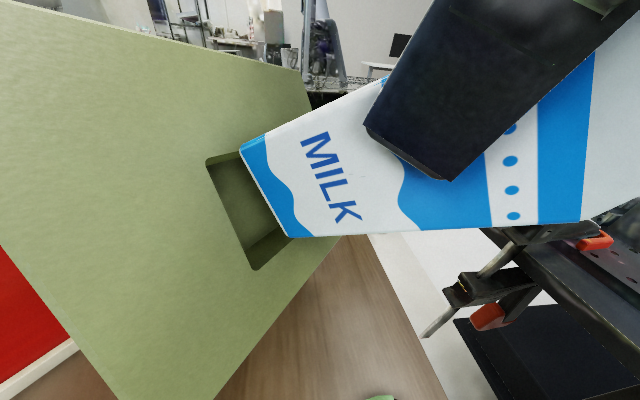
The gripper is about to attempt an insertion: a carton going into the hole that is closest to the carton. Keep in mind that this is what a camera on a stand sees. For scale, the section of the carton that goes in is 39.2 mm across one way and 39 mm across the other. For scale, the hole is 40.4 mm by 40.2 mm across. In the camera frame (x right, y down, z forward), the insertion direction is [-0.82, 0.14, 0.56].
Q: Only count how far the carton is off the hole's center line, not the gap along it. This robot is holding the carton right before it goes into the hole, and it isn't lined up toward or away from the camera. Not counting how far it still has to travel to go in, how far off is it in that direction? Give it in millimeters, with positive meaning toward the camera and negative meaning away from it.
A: -11.1 mm

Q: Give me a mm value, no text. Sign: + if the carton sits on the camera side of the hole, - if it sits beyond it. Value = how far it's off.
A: -11.1

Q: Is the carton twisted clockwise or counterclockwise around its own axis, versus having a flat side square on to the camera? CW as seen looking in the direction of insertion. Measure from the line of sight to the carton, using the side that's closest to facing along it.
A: Counterclockwise

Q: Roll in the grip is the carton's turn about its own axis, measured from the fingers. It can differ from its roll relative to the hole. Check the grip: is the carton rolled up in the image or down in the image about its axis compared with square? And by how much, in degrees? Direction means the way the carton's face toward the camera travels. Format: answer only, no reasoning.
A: 4.4° down

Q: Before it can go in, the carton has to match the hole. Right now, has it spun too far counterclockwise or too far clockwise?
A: counterclockwise

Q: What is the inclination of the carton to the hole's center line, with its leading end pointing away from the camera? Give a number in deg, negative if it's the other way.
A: -0.7
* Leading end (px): [288, 176]
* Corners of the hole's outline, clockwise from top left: [200, 158], [285, 140], [314, 220], [254, 273]
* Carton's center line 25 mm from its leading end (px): [340, 162]
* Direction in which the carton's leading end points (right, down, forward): [-0.83, 0.14, 0.54]
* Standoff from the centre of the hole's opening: 1.7 mm
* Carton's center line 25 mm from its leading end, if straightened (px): [339, 161]
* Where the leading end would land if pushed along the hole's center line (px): [285, 176]
